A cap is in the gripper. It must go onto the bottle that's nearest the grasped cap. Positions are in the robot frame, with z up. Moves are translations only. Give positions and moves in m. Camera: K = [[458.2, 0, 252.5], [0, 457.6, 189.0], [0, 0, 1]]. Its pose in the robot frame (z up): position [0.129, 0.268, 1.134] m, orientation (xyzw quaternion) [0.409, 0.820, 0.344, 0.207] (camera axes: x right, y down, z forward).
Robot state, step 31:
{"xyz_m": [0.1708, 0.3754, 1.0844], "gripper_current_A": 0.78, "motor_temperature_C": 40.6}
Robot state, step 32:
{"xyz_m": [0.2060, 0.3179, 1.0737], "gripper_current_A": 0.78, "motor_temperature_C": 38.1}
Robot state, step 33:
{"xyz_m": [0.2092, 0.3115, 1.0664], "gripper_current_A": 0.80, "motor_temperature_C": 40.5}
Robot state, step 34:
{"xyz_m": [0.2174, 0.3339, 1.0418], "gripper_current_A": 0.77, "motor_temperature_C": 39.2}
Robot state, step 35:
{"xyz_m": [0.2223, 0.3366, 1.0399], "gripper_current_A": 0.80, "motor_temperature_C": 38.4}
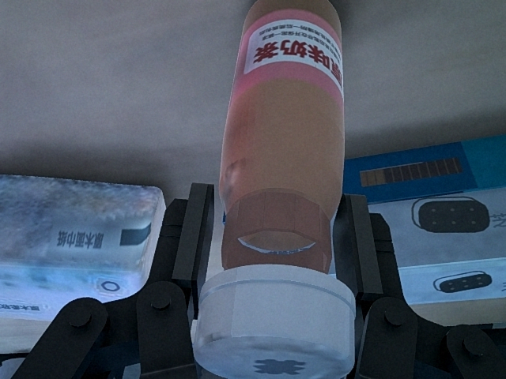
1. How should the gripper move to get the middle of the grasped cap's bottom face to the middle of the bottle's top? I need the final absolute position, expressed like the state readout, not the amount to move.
[0.2318, 0.3429, 1.0204]
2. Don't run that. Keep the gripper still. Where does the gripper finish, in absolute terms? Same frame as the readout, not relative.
[0.2223, 0.3366, 1.0399]
